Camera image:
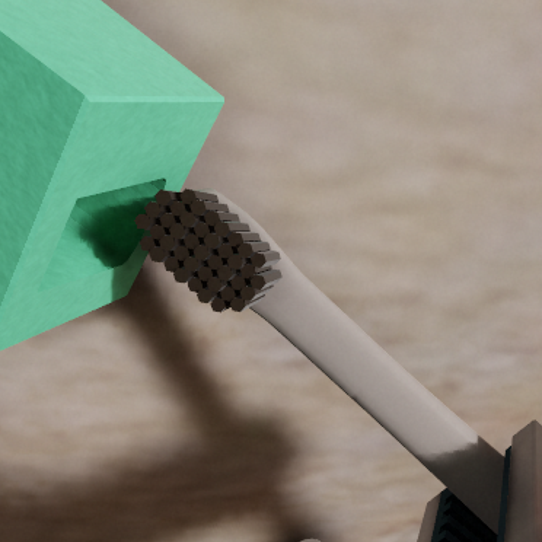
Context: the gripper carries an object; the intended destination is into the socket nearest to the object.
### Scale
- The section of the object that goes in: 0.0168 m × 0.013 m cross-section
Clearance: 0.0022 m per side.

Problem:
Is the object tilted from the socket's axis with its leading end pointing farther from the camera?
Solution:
no
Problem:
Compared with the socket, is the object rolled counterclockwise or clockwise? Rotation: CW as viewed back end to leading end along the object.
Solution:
clockwise
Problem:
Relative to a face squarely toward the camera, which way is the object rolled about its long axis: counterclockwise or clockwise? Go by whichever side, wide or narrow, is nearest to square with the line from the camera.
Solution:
counterclockwise
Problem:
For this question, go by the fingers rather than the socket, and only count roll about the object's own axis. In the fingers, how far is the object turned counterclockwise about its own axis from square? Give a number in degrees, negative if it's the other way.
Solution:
-17.9
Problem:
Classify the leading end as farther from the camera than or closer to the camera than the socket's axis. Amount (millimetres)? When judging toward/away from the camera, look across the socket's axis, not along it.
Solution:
farther, 4.5 mm
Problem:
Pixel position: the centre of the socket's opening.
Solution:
(107, 232)
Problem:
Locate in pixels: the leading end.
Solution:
(161, 199)
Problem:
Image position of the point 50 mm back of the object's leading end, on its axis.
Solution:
(395, 409)
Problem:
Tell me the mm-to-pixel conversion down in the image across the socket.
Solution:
6.8
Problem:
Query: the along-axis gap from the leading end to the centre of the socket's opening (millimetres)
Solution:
1.2 mm
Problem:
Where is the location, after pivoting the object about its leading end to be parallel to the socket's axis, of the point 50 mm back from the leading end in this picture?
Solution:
(416, 390)
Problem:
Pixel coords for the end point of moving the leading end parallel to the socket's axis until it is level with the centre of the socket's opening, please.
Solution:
(155, 194)
